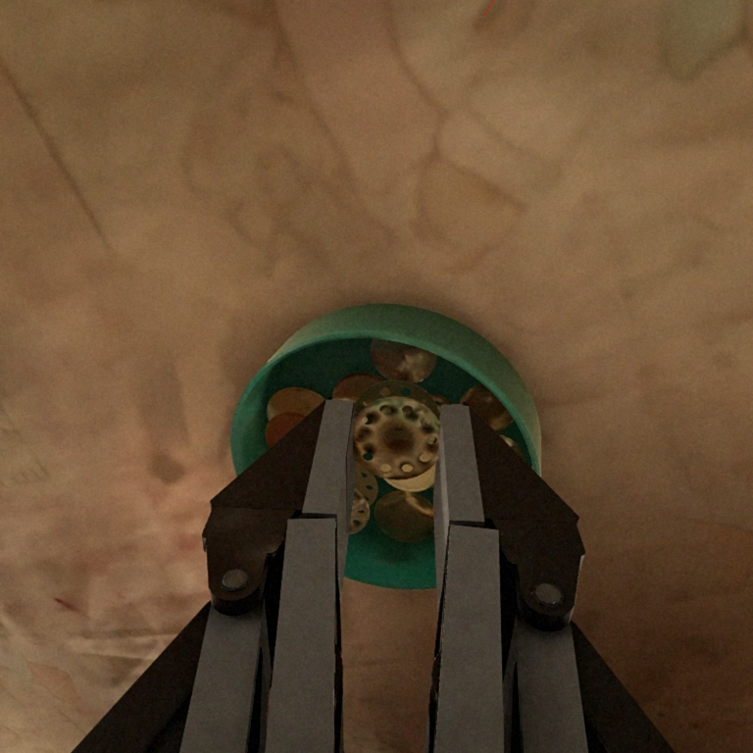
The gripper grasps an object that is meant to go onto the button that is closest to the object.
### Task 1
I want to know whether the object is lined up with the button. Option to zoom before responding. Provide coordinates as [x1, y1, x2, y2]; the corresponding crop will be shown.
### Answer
[300, 280, 490, 470]
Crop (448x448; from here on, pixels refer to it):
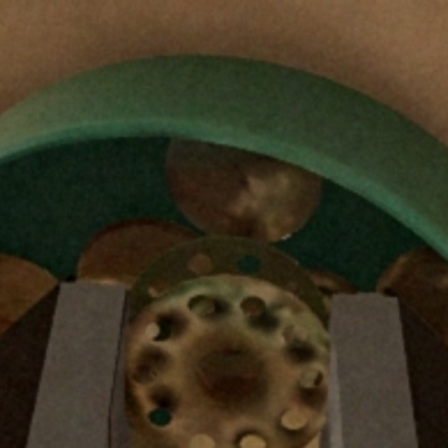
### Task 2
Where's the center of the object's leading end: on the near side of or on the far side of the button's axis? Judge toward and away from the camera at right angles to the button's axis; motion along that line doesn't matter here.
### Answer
Far side
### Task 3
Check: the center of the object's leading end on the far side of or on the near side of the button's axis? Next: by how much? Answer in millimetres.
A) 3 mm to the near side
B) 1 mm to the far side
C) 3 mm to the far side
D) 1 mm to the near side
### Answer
C
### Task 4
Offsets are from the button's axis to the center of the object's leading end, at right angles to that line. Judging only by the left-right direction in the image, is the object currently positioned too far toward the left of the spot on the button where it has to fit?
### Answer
No
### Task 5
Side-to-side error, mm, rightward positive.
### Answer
4 mm
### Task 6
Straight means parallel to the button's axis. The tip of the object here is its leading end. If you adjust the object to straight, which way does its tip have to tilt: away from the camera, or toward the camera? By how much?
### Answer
Toward the camera, 12 degrees
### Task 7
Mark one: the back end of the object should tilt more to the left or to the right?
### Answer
left
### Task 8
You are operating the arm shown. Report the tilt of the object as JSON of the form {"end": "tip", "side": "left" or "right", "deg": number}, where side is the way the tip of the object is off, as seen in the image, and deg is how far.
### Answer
{"end": "tip", "side": "left", "deg": 8}
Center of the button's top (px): (240, 180)
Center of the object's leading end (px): (225, 329)
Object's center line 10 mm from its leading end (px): (223, 375)
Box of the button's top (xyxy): [164, 106, 319, 248]
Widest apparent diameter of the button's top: 160 px
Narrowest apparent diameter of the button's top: 137 px
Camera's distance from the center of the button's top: 17.0 cm
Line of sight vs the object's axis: 25 deg
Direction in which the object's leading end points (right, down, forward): [0.04, -0.37, 0.93]
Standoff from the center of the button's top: 23 mm
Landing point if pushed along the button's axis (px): (268, 213)
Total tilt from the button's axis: 14 deg
